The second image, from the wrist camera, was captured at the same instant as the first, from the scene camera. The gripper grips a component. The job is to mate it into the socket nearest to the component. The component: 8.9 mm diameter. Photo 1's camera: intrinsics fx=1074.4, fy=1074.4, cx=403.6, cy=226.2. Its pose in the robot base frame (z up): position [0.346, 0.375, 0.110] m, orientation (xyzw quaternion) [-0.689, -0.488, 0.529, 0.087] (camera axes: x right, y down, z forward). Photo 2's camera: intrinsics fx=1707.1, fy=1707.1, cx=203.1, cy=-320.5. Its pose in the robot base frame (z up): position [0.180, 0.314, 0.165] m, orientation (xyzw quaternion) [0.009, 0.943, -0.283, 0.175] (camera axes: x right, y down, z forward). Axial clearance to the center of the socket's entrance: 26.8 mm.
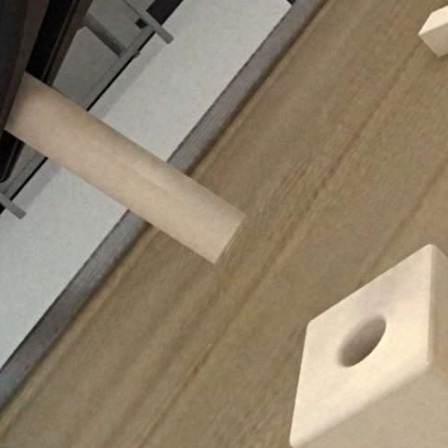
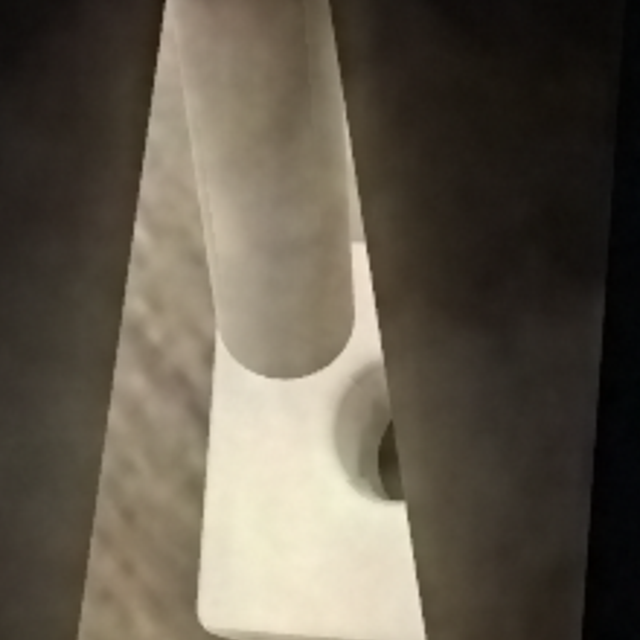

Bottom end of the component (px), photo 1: (232, 240)
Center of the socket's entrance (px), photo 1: (359, 338)
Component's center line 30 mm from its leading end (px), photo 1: (61, 130)
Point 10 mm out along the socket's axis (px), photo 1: (317, 301)
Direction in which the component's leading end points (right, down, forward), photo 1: [0.83, 0.55, 0.09]
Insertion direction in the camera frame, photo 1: [0.64, 0.64, 0.43]
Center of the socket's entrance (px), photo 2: (392, 428)
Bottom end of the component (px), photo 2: (285, 317)
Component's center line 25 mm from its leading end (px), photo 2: (261, 67)
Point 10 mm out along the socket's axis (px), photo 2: (358, 402)
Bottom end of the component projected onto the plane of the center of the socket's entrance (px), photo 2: (390, 401)
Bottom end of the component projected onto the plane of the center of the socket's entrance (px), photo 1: (350, 345)
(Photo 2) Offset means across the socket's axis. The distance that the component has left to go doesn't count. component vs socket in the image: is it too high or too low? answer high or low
high
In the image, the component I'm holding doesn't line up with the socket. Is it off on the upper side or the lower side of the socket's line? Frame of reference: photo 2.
upper
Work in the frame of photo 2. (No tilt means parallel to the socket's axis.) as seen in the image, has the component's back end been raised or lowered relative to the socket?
it's been raised.
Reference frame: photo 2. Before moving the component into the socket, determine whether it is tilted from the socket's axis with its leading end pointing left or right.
Left
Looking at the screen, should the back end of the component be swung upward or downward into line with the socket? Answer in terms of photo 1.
upward
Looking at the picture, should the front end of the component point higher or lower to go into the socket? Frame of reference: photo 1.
lower
